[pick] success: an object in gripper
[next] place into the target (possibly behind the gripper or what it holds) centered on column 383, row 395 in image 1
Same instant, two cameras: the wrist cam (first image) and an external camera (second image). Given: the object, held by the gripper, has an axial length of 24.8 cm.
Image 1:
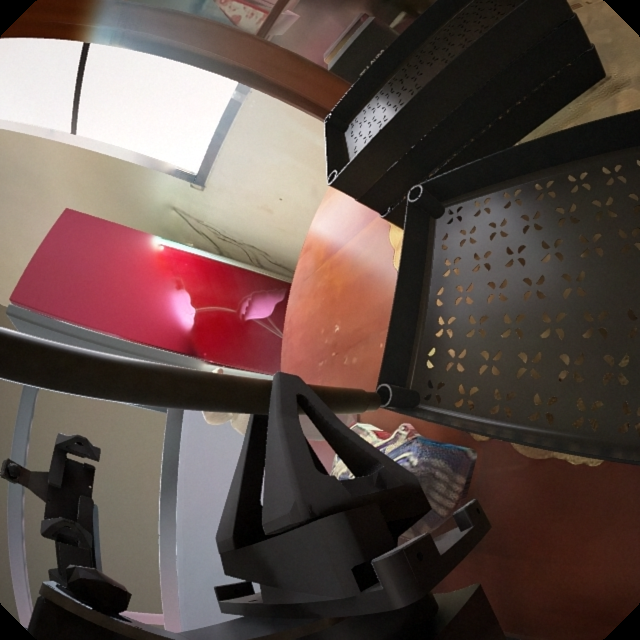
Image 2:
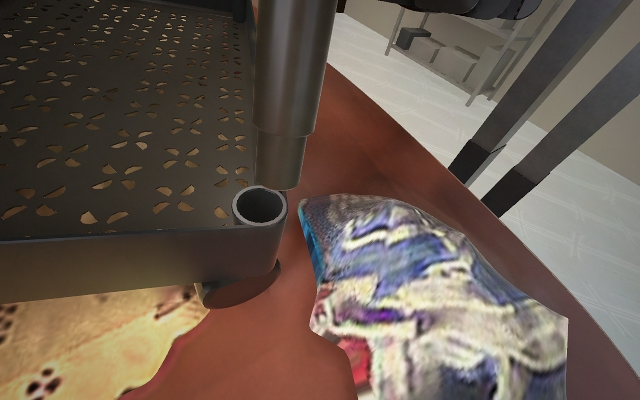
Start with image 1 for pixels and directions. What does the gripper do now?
Tilt the object's tail end 4 degrees up in the image and 14 degrees farther from the camera, pivoting on its leading end. Shift the object 5.0 mm up in the image and 1.3 mm farther from the camera. Then push it straight in.
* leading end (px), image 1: (373, 401)
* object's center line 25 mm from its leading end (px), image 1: (351, 401)
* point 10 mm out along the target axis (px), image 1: (372, 394)
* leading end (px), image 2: (277, 179)
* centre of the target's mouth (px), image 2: (260, 204)
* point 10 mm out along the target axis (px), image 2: (261, 182)
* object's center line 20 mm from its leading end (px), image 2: (284, 115)
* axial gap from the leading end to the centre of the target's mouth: 9.6 mm
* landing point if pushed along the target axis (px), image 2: (274, 200)
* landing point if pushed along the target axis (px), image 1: (383, 402)
